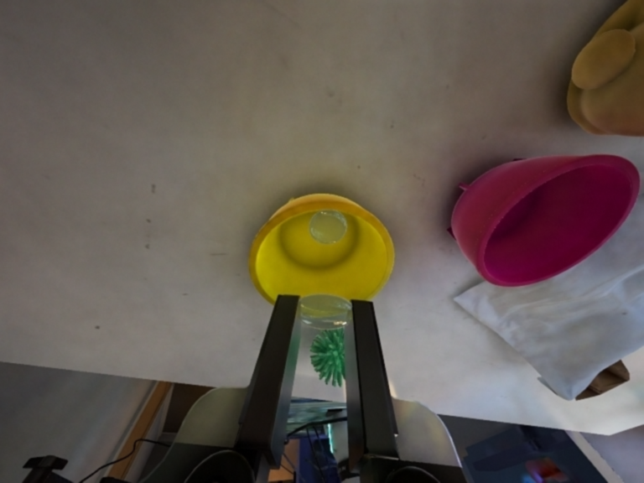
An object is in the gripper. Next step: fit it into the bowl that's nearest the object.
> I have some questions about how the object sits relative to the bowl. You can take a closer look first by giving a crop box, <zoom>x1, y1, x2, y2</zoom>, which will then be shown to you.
<zoom>190, 160, 400, 370</zoom>
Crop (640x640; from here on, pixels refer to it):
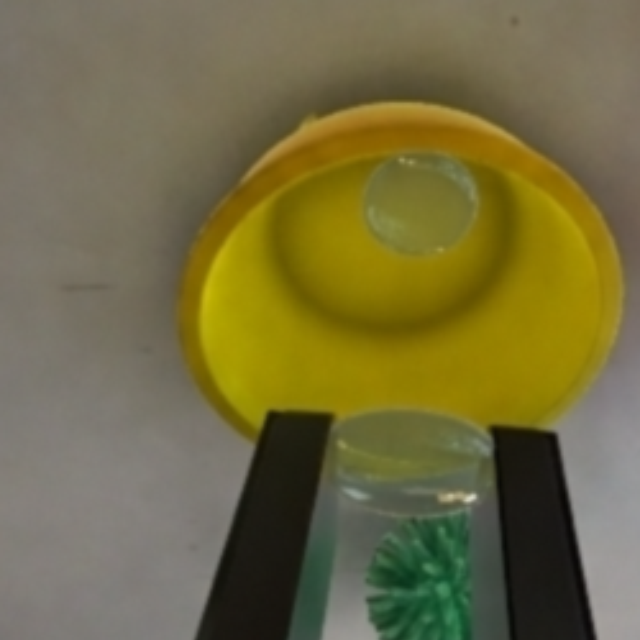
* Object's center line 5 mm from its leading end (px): [408, 481]
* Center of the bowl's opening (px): [405, 337]
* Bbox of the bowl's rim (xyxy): [201, 152, 601, 469]
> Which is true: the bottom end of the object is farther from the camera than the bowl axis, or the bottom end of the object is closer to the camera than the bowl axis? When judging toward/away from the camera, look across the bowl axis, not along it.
Farther
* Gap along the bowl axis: 15.0 mm
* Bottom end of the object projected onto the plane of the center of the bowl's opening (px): [401, 350]
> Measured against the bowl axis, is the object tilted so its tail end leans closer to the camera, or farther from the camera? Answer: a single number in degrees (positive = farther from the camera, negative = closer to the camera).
19
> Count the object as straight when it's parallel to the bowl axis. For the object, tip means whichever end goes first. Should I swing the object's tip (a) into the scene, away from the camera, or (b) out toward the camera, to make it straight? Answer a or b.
a
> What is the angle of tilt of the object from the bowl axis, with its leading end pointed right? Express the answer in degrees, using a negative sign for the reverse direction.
10
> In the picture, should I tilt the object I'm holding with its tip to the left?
Yes
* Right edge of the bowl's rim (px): [601, 313]
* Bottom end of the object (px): [411, 437]
